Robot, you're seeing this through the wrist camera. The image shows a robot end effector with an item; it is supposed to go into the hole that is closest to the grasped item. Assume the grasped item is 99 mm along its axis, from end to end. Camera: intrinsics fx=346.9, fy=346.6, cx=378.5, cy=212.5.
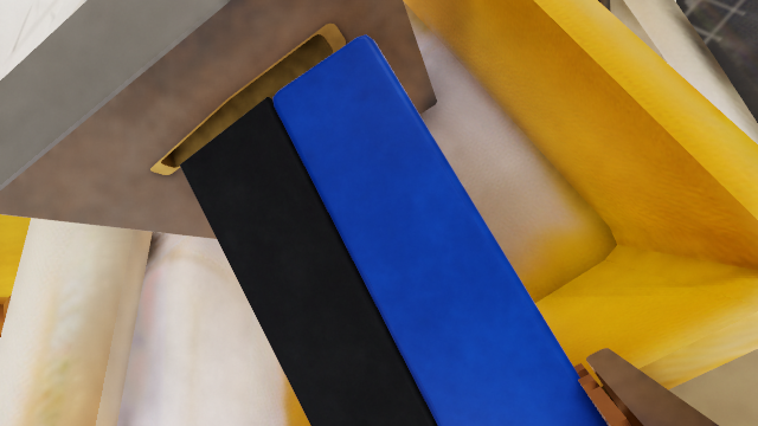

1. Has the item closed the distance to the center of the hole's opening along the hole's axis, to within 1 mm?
no

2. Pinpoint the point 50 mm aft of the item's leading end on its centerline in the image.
[387, 331]

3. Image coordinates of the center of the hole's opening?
[240, 107]

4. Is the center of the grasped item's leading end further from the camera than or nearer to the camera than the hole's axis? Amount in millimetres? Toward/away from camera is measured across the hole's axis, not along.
nearer, 9 mm

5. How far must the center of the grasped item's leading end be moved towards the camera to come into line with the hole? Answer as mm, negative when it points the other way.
-9

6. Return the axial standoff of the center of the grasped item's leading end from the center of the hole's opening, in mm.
9 mm

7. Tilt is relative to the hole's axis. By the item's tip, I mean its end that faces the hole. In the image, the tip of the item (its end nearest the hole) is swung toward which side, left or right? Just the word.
left

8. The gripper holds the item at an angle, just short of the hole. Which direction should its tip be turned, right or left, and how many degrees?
Right, 3 degrees

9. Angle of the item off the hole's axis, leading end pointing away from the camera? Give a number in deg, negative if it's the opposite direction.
-9

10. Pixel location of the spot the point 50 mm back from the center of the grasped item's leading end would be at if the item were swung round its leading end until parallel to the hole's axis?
[377, 342]

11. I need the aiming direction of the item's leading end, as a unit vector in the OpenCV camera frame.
[-0.48, -0.87, 0.13]

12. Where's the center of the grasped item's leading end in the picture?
[267, 103]
